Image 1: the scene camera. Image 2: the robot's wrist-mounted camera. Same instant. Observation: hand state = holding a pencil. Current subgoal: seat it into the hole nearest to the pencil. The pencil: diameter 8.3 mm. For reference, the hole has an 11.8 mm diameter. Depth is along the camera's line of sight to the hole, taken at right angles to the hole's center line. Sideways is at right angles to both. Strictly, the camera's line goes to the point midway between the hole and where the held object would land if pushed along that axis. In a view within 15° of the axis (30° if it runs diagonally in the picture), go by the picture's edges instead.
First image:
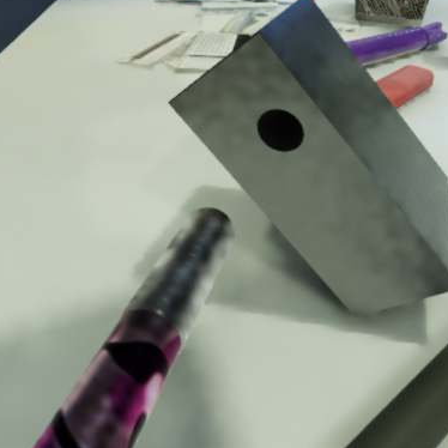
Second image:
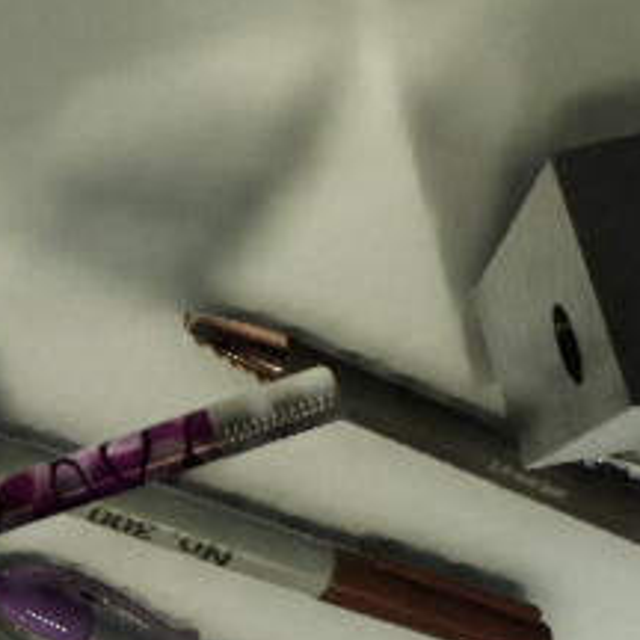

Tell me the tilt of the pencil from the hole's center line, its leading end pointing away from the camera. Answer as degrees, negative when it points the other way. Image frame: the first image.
8
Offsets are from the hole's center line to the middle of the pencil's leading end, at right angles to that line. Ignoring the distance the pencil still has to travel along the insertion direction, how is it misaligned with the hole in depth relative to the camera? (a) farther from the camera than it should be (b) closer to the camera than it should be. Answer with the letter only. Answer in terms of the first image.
b
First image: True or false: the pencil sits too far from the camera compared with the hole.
False
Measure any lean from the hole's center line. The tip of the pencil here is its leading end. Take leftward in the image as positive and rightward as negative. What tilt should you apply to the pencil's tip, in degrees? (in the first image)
-2°
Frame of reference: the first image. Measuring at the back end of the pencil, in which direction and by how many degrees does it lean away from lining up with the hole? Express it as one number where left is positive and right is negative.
-2°
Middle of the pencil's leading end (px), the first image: x=212, y=225
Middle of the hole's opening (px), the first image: x=280, y=130
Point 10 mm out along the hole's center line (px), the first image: x=265, y=155
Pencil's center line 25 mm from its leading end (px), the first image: x=112, y=398
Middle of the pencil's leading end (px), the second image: x=336, y=390
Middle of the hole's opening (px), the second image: x=567, y=344
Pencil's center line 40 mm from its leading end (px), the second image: x=77, y=479
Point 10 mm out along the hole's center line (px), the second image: x=494, y=358
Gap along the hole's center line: 32.5 mm
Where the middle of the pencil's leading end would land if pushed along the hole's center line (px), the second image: x=570, y=344
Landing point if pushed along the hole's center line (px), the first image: x=276, y=124
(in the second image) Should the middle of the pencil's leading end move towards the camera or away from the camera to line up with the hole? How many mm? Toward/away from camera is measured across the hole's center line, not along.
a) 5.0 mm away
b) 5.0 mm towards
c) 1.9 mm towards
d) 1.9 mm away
d
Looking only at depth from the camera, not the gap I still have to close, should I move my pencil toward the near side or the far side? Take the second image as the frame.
Toward the far side.
